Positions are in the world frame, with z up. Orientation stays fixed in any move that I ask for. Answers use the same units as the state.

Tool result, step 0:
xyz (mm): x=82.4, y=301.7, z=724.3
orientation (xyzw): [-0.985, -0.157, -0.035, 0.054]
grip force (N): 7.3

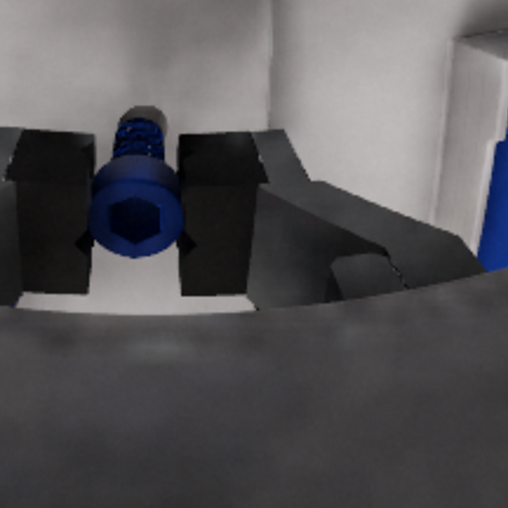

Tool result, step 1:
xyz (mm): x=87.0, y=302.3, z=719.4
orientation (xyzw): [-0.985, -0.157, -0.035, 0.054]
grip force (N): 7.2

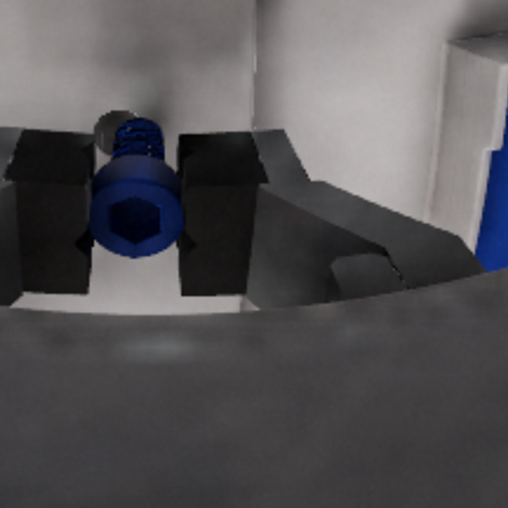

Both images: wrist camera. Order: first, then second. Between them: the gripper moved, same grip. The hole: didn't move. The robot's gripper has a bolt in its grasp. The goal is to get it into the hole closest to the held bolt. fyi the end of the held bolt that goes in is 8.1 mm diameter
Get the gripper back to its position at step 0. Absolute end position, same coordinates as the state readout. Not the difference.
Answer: x=82.4, y=301.7, z=724.3

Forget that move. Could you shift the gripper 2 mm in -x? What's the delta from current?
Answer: x=-2.0, y=0.0, z=0.0
